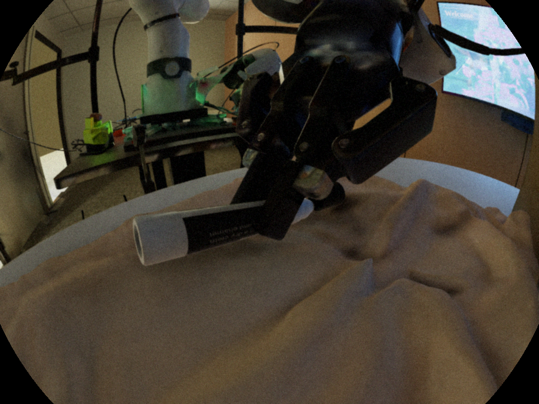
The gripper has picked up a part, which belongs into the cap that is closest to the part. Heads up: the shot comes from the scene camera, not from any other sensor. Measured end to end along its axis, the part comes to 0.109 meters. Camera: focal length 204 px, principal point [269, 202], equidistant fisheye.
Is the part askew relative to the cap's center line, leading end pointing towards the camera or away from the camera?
away
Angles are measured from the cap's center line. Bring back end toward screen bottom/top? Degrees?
Toward screen bottom, 4°
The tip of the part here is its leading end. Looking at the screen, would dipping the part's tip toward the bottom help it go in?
No
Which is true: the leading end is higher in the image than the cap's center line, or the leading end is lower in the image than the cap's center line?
lower
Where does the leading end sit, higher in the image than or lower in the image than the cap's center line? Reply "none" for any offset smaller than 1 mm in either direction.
lower
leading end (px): [309, 206]
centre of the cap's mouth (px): [315, 200]
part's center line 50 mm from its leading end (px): [256, 217]
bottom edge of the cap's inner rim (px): [318, 210]
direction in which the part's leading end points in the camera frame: [0.68, -0.10, 0.72]
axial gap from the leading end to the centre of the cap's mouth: 5.5 mm
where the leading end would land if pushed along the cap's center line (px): [314, 204]
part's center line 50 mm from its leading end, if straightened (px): [245, 229]
